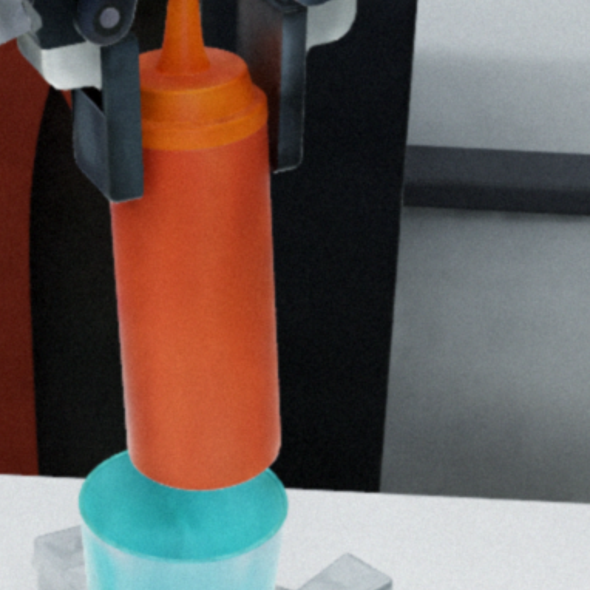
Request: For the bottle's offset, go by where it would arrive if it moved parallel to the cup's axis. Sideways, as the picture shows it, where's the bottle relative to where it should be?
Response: Too far right
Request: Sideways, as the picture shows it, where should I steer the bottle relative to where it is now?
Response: Further left
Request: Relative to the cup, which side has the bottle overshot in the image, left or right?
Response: Right
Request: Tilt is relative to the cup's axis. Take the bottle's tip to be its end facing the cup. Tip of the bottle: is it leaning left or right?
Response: Right.
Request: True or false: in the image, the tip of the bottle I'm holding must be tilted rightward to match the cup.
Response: False
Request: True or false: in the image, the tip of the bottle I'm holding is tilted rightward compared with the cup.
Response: True
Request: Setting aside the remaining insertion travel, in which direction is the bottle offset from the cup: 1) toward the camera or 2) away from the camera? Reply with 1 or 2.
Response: 2
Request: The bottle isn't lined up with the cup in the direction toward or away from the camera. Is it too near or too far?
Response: Too far
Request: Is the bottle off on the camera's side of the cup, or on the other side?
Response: the other side
